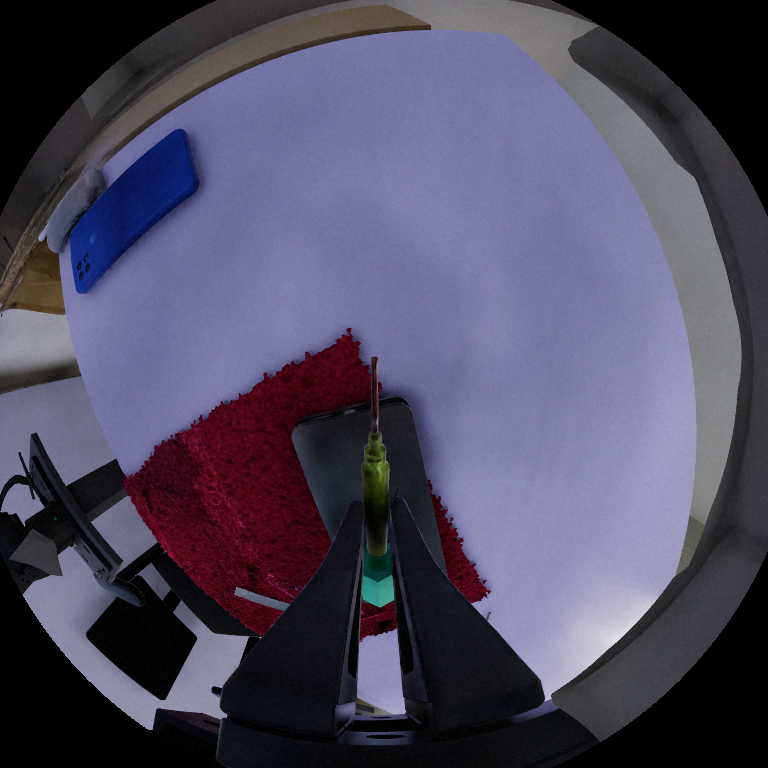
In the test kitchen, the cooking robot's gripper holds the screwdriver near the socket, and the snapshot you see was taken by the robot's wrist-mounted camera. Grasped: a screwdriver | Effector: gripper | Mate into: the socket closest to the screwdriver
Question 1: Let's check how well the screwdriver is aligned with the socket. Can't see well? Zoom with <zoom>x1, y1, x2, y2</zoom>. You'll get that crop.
<zoom>320, 480, 420, 580</zoom>
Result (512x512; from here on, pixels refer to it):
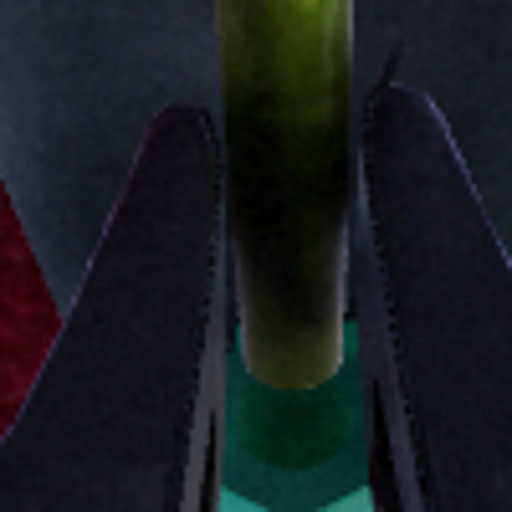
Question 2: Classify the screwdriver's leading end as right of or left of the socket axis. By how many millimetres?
0 mm
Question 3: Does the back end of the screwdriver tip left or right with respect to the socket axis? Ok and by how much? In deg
right, 1°
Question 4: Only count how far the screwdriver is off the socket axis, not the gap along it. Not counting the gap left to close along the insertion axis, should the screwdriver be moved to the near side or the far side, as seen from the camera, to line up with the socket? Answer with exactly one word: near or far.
near
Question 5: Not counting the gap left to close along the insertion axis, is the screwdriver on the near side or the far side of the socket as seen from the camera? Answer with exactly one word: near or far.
far
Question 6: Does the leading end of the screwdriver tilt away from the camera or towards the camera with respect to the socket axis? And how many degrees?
towards, 6°
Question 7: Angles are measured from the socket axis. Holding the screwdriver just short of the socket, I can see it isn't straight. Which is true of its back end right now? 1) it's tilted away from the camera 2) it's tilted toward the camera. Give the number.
1
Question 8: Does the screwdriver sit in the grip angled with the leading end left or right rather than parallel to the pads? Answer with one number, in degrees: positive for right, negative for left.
+1
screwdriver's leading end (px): (292, 354)
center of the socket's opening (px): (293, 419)
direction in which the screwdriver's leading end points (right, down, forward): [0.00, 0.91, 0.41]
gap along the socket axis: 12 mm
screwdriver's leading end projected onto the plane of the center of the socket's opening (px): (296, 412)
